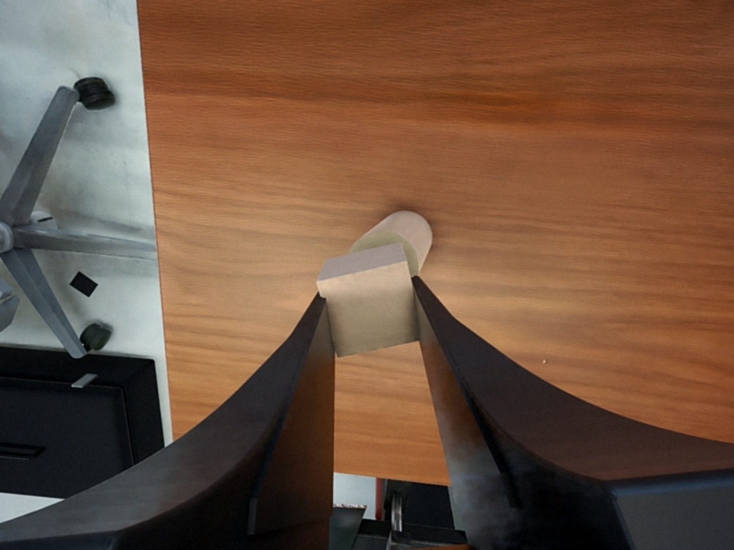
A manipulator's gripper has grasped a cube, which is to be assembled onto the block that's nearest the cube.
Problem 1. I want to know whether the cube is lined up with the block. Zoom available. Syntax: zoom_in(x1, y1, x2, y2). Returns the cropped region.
zoom_in(270, 170, 450, 350)
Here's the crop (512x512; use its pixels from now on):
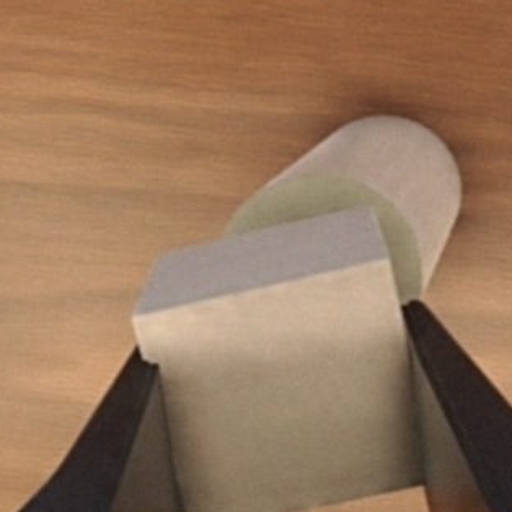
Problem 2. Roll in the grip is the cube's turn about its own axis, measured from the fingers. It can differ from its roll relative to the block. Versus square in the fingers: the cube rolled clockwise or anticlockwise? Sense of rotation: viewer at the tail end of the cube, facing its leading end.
Anticlockwise
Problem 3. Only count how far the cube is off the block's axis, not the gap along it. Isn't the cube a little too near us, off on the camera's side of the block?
No
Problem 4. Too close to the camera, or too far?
Too far.
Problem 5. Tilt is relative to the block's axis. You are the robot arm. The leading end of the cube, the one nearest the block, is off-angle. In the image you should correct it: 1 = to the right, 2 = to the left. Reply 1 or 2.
1
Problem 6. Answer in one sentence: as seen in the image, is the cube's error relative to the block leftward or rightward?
Its error is leftward.
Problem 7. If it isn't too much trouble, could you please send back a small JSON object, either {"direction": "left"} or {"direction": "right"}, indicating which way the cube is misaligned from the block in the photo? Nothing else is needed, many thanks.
{"direction": "left"}
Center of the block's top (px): [318, 276]
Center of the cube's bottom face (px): [286, 325]
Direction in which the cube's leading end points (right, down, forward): [0.00, -0.30, 0.95]
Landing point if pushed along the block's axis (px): [292, 292]
